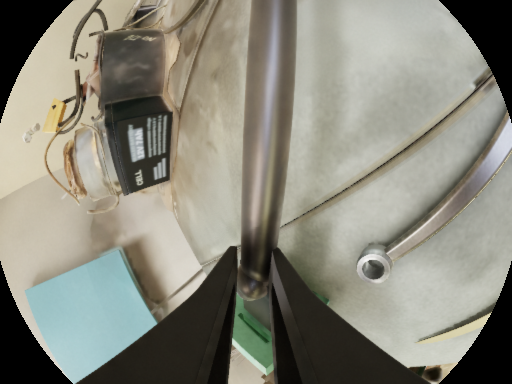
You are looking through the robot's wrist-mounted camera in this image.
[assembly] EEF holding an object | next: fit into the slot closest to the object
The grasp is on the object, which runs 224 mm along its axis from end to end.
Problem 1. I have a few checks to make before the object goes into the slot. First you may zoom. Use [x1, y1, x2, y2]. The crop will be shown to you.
[160, 184, 360, 384]
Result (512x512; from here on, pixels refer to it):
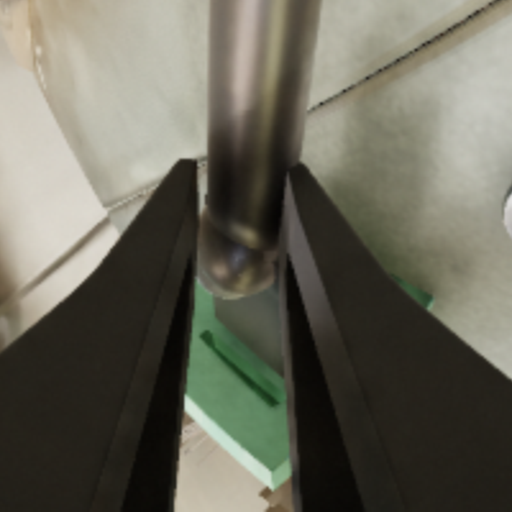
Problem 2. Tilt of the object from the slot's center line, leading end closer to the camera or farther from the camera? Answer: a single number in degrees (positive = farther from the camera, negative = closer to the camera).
1
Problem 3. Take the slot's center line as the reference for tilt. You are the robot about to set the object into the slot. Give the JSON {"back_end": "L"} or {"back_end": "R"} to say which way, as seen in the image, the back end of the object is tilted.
{"back_end": "R"}
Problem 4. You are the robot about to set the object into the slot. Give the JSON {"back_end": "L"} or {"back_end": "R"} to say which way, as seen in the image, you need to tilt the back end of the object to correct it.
{"back_end": "L"}
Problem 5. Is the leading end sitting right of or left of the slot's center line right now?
right
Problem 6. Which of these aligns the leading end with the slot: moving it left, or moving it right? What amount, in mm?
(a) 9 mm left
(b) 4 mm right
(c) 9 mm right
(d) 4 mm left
d
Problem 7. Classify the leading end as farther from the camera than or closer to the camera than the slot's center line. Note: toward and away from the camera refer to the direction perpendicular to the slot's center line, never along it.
farther
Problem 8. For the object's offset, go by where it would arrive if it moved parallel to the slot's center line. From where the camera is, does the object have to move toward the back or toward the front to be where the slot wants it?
front
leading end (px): (251, 348)
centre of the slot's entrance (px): (238, 367)
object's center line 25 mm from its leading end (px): (254, 307)
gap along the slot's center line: 2 mm
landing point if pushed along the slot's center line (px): (251, 352)
